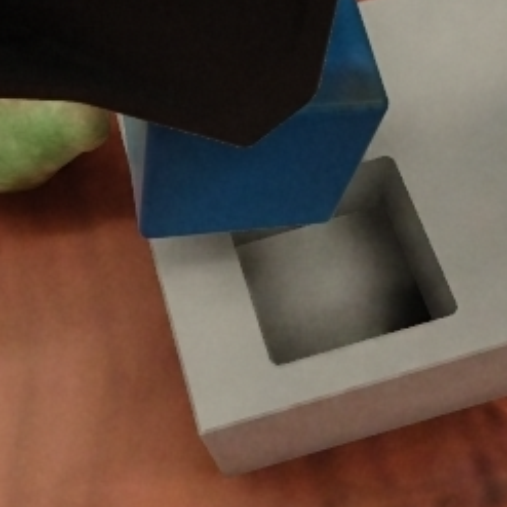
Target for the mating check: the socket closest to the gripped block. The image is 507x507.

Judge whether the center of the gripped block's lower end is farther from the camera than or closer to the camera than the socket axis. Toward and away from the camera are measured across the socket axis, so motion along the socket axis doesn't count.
Farther
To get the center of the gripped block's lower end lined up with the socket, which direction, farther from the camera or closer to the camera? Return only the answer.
Closer
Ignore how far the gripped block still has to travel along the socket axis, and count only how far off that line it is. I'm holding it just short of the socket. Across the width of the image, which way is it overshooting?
To the left.
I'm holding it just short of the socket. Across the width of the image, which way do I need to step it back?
To the right.
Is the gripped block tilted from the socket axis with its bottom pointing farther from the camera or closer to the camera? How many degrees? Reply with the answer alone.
2° closer
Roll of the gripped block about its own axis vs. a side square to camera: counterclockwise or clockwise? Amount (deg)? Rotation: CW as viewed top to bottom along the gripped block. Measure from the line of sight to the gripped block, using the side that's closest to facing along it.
20° counterclockwise
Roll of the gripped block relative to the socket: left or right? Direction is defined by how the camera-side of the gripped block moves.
Left
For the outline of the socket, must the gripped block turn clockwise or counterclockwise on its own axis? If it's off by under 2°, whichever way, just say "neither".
Counterclockwise
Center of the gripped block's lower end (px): (221, 152)
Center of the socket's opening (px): (334, 255)
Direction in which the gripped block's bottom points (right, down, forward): [-0.12, 0.45, 0.89]
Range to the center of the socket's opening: 13.7 cm
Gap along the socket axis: 0.0130 m
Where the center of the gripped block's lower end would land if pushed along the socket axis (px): (229, 191)
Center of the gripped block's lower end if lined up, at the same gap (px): (336, 220)
